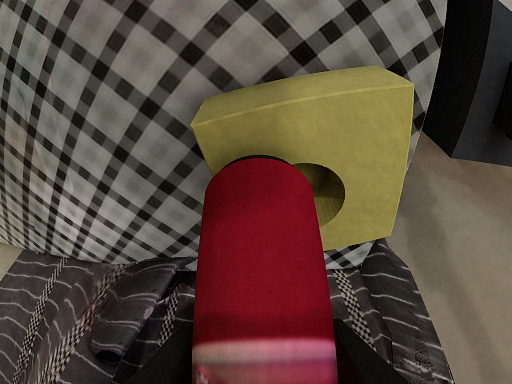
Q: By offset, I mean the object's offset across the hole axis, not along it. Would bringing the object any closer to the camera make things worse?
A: Yes

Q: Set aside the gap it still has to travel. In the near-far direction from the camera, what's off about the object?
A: It's too near the camera.

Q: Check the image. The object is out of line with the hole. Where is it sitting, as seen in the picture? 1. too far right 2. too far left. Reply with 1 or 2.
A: 2
